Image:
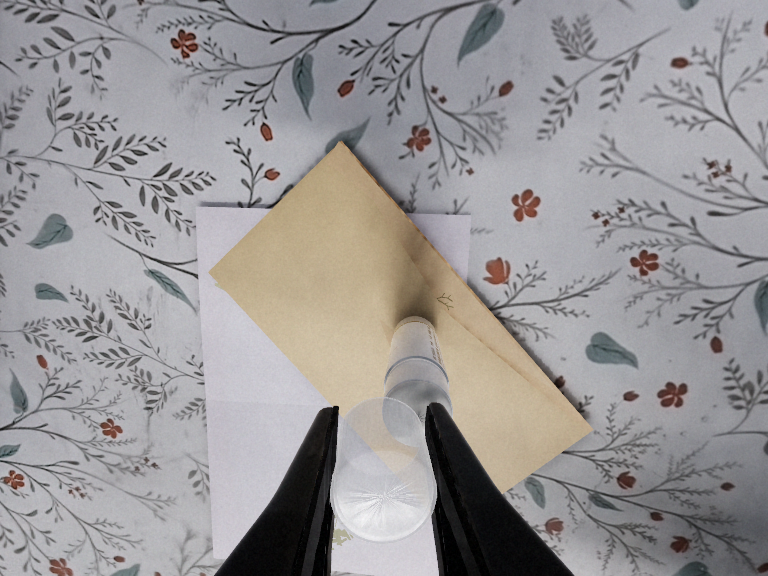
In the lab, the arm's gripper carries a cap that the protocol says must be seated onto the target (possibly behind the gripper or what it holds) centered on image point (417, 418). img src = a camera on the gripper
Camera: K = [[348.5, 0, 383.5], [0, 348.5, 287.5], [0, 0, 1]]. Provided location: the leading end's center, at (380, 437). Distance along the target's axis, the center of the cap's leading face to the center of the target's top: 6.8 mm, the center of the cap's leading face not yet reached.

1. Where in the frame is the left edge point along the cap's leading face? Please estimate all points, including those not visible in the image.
(337, 436)
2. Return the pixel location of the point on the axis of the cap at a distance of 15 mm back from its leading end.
(382, 469)
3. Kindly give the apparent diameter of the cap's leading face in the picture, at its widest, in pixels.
86
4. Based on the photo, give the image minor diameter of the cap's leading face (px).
79
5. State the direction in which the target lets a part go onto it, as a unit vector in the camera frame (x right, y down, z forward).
[0.08, -0.15, 0.99]
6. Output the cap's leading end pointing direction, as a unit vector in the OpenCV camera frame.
[-0.04, -0.13, 0.99]
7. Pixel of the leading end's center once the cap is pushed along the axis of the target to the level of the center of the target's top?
(382, 425)
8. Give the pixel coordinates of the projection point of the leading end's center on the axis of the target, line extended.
(417, 430)
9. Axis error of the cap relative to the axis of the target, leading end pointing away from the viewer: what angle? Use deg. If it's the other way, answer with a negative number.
1
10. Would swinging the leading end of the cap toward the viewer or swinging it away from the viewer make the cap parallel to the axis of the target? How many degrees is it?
1 deg toward
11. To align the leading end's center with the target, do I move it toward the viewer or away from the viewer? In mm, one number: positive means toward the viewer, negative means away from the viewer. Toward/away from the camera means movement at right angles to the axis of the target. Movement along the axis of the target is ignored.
3
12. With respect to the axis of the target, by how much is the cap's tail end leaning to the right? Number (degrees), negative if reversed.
7
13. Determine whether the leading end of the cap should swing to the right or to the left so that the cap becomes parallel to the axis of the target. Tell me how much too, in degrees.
7 deg right
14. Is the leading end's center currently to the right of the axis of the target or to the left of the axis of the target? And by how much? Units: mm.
11 mm left
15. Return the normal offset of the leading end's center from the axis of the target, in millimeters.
11
